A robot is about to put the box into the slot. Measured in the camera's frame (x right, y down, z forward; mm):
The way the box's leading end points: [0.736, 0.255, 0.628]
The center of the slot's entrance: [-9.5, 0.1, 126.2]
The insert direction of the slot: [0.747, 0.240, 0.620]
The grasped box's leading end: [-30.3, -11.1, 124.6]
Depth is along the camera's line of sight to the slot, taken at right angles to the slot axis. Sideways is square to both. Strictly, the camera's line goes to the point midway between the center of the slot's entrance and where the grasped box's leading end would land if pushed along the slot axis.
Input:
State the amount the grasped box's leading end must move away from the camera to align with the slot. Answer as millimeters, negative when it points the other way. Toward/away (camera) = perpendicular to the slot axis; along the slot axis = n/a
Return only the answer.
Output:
-13.1

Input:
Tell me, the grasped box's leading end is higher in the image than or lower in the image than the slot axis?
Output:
higher

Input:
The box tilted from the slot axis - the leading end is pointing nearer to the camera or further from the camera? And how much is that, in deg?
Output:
further, 1°

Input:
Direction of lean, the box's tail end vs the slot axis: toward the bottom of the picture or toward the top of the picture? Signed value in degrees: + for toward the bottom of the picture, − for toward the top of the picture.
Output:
-1
